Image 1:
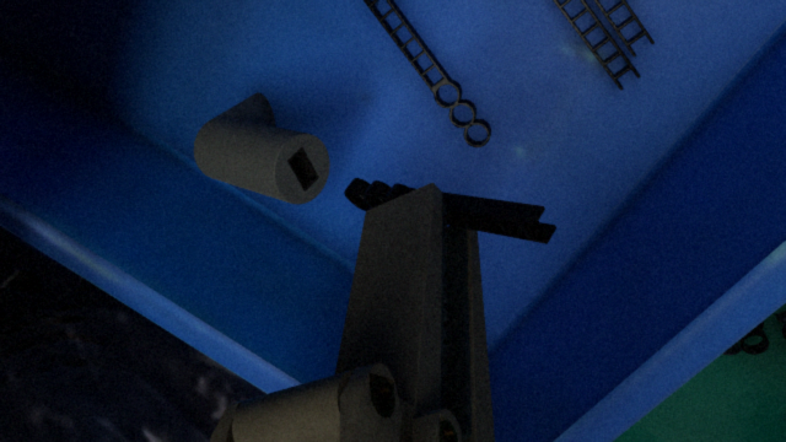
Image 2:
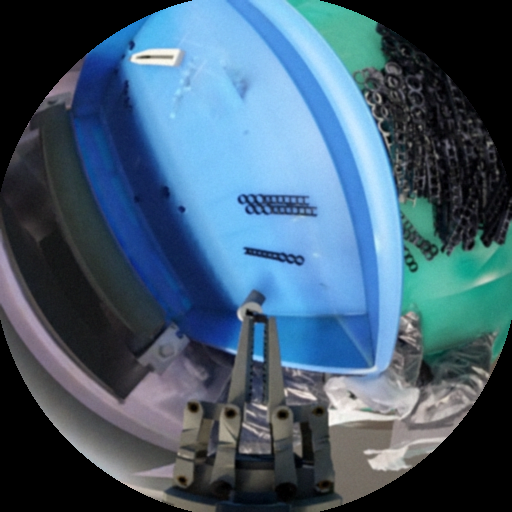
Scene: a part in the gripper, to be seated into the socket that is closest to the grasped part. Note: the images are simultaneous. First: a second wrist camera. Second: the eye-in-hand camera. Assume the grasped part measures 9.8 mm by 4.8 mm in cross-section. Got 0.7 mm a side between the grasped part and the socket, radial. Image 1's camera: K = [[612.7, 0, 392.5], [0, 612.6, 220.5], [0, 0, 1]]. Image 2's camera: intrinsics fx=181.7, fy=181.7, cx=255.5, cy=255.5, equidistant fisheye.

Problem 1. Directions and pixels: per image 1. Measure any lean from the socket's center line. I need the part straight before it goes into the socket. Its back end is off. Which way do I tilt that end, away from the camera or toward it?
Away from the camera.

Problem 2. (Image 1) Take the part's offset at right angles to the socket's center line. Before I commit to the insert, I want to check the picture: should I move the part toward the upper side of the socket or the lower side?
Move it toward the upper side in the picture.

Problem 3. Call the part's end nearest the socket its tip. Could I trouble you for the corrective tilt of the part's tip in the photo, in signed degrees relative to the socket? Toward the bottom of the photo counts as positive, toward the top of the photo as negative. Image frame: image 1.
-4°

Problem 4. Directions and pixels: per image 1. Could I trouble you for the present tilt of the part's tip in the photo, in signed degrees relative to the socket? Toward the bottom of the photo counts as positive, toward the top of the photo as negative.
+4°

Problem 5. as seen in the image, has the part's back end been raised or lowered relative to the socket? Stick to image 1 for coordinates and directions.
it's been raised.

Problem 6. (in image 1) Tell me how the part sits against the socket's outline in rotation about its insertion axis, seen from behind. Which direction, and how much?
Counterclockwise, 9 degrees

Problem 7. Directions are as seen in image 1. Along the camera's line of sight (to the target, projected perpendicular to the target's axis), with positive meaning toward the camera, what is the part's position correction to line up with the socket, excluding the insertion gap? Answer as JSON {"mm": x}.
{"mm": 3}

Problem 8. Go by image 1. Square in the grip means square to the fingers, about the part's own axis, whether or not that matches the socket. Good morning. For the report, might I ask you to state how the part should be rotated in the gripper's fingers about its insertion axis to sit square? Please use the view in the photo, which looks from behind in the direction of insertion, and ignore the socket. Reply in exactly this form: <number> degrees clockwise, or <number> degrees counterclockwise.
5 degrees counterclockwise

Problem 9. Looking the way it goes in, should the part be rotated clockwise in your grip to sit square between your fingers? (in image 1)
No

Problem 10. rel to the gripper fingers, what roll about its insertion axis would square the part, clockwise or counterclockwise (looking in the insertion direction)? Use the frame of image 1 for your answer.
counterclockwise
